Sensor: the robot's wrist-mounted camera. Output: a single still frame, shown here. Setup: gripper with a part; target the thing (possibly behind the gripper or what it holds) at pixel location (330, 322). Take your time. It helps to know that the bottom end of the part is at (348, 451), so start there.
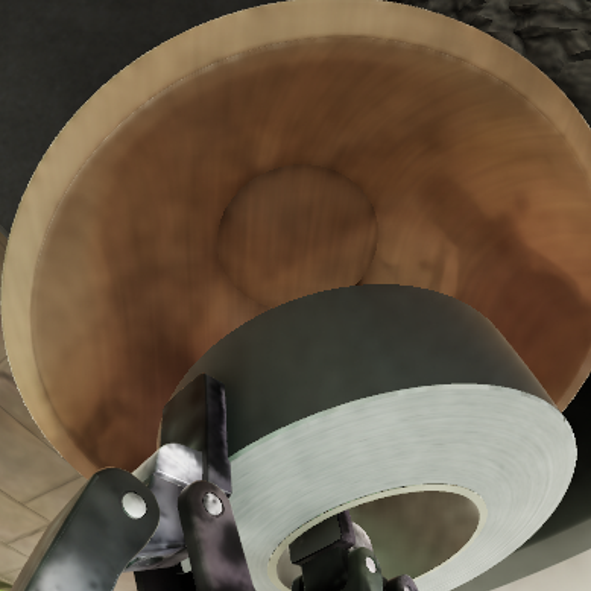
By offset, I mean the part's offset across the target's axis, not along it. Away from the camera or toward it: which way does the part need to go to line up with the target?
toward
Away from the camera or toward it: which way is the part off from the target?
away
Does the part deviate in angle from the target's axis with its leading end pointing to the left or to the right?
left
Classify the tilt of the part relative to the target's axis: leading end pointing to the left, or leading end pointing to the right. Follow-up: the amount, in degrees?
left, 2 degrees
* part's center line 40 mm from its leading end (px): (375, 533)
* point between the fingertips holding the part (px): (253, 425)
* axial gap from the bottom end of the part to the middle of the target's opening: 80.5 mm
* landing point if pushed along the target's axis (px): (314, 336)
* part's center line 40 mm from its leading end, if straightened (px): (372, 535)
